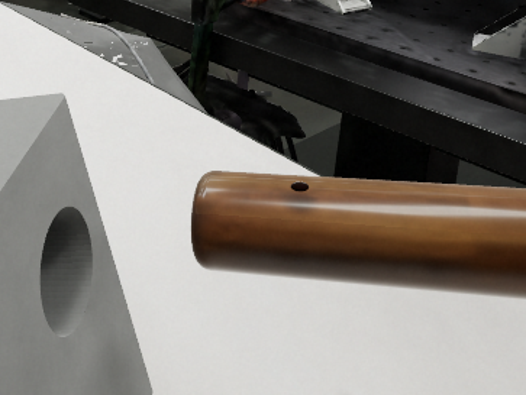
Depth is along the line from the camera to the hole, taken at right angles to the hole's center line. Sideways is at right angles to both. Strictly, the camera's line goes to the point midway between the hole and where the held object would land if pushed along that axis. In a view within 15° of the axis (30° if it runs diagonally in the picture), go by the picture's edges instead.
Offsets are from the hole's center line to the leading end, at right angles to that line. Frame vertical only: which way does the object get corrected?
Toward the bottom
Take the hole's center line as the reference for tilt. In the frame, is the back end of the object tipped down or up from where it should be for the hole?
down
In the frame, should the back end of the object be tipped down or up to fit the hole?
up
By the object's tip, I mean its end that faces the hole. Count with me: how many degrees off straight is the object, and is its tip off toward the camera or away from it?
4 degrees, toward the camera.
